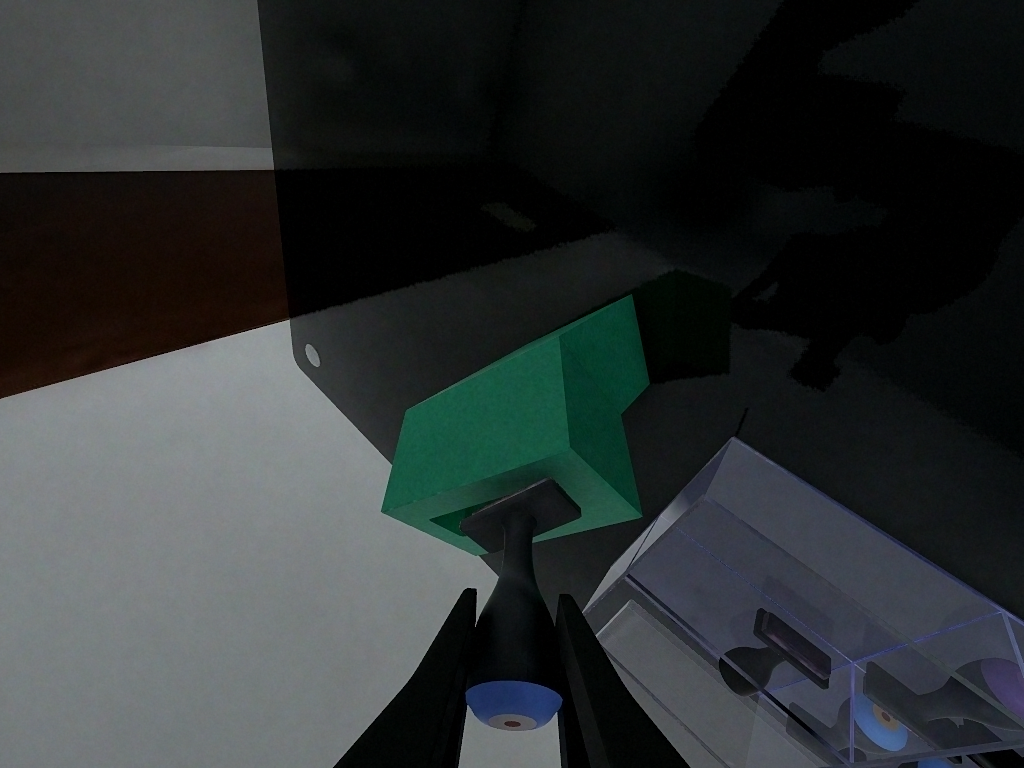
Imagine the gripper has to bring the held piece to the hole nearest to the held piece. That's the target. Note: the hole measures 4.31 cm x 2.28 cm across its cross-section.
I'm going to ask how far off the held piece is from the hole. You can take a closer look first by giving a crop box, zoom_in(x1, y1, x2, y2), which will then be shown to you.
zoom_in(290, 278, 780, 768)
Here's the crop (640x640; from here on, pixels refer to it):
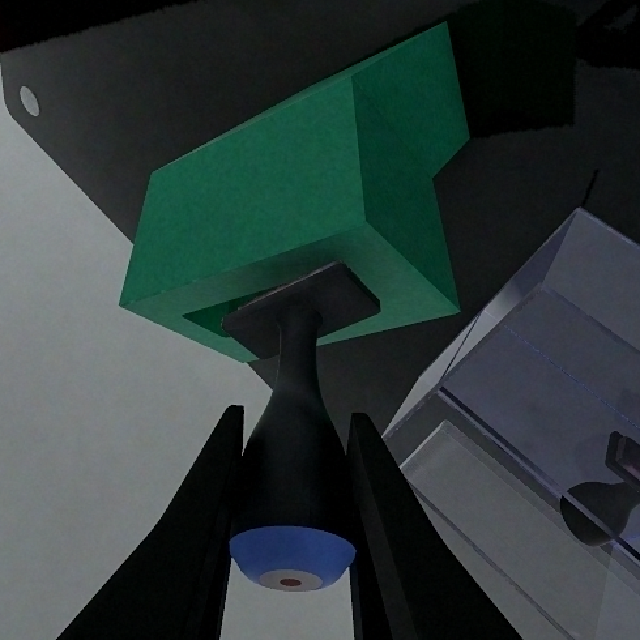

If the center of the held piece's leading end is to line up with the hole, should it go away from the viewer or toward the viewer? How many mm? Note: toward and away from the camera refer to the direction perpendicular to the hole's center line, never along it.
27.0 mm away

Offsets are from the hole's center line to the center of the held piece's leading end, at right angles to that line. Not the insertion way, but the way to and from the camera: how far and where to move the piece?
27.0 mm farther from the camera

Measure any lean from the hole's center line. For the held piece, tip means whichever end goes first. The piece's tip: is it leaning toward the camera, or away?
away

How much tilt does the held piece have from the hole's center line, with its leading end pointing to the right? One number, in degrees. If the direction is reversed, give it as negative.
2

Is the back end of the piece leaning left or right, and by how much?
Left, 2°

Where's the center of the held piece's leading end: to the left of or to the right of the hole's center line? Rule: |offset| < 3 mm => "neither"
right

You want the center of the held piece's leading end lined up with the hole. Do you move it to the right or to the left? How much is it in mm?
12.9 mm left

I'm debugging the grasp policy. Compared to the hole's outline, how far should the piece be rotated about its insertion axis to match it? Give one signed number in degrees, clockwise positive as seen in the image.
3°

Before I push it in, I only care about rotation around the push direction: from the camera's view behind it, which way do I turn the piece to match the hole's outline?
Clockwise
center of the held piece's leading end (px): (300, 293)
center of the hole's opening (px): (254, 313)
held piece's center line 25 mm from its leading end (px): (297, 382)
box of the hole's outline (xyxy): [179, 281, 332, 338]
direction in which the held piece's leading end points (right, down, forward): [0.04, -0.56, 0.83]
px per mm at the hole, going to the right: 3.2
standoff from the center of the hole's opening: 5.6 mm
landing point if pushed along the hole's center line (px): (300, 273)
